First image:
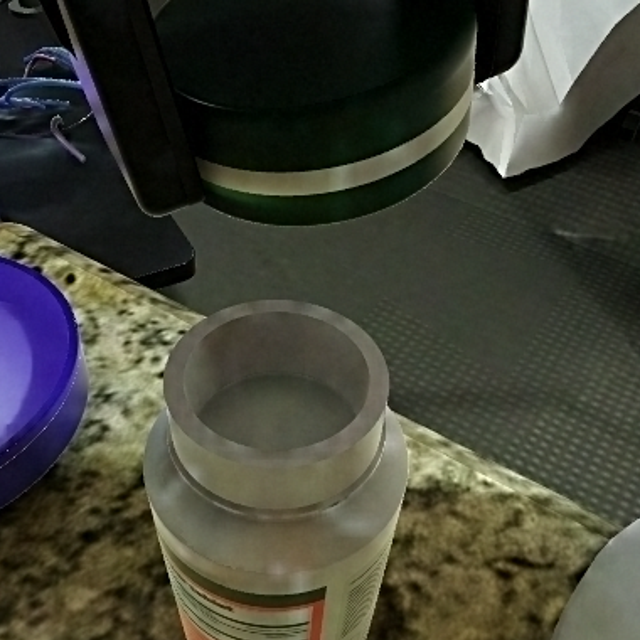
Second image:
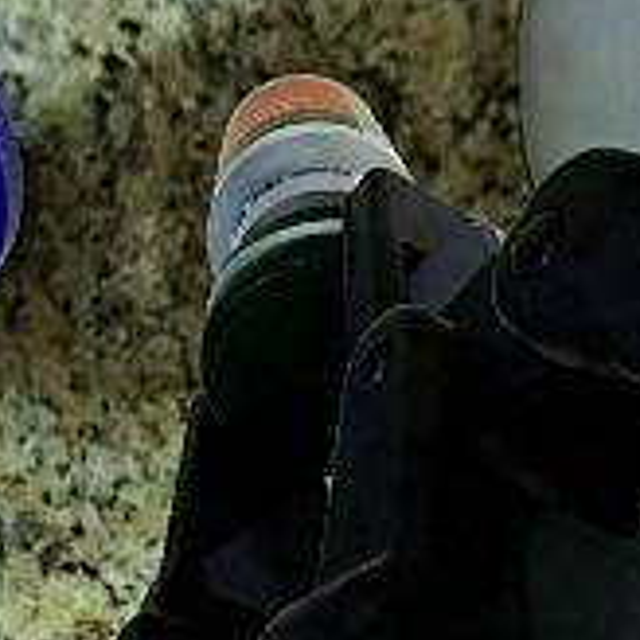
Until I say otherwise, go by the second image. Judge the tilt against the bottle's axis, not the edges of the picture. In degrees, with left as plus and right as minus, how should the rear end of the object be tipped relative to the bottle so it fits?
-6°
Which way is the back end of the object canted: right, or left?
It's canted left.
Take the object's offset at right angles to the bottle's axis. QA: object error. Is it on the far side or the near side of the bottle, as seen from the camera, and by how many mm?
Near side, 10.5 mm
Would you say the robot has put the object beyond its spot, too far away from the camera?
No
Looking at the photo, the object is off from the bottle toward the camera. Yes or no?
Yes
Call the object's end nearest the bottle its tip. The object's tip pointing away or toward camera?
toward
